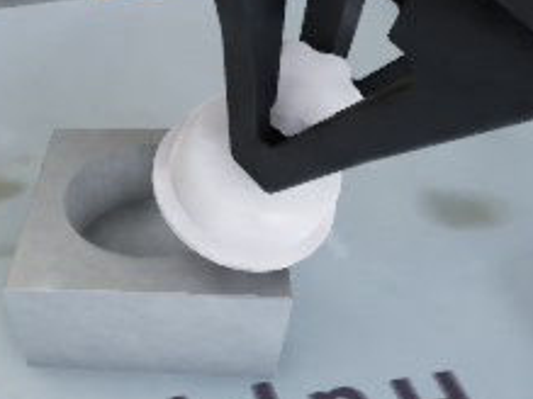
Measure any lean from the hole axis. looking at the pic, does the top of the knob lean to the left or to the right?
right
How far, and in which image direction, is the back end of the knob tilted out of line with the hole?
14.3° to the right
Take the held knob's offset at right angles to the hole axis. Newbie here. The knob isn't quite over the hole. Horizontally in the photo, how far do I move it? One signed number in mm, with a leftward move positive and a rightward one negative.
+27.5 mm
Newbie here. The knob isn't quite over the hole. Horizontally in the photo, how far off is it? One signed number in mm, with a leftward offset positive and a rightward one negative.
-27.5 mm
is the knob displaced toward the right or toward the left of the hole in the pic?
toward the right
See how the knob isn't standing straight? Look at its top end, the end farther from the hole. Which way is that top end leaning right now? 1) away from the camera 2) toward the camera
2
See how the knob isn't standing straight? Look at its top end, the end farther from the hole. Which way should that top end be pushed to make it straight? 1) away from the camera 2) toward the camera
1
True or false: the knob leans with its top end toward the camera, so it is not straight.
True
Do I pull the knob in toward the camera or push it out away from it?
Push it out away from the camera, 14.3 mm.
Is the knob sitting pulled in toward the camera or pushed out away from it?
Pulled in toward the camera, 14.3 mm.
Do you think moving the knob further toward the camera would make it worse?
Yes
